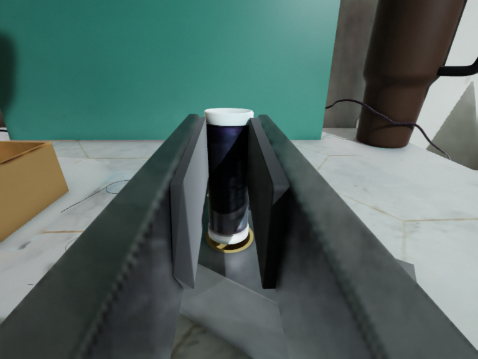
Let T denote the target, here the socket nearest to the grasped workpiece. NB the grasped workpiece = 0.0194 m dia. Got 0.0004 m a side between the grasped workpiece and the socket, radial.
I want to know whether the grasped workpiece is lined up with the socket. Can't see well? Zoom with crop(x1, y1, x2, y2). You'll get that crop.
crop(120, 40, 360, 280)
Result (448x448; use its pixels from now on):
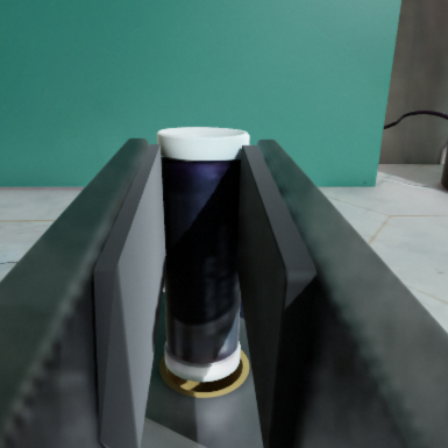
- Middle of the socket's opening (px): (204, 364)
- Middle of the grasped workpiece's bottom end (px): (202, 359)
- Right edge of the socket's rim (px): (242, 364)
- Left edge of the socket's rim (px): (166, 364)
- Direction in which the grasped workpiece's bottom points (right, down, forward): [-0.02, 0.92, 0.39]
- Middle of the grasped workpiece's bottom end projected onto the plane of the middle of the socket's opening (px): (202, 365)
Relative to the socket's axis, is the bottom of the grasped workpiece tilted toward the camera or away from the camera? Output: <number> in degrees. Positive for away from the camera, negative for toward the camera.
-4
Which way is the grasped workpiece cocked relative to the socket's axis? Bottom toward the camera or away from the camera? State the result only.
Toward
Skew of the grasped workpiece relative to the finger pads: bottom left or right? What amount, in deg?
0°
